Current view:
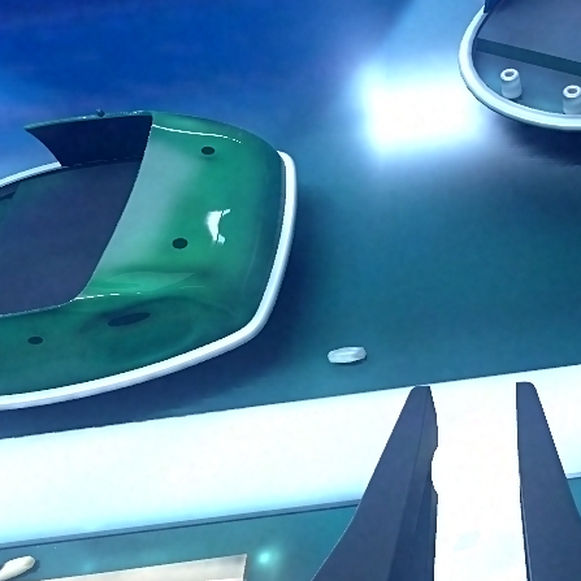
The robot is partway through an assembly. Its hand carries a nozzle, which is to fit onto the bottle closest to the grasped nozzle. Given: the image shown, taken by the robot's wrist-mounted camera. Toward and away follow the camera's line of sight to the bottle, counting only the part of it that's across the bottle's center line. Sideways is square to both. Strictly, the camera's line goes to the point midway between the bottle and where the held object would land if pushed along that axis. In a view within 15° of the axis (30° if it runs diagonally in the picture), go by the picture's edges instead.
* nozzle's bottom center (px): (481, 478)
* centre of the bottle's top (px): (460, 527)
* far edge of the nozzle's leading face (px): (462, 441)
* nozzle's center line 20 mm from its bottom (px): (473, 465)
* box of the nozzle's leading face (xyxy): [439, 436, 522, 522]
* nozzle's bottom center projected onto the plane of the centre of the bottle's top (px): (489, 499)
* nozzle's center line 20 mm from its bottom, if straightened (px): (463, 436)
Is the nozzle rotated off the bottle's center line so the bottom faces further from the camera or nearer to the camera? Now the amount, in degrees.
16° further
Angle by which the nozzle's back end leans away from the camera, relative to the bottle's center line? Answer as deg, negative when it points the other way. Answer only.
-16
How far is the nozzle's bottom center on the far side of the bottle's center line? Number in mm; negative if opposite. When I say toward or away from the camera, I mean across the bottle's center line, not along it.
2.5
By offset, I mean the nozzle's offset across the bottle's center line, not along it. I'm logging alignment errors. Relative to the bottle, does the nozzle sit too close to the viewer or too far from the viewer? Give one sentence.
It sits too far from the viewer.
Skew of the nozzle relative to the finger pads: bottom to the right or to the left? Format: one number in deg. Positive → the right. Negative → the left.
1
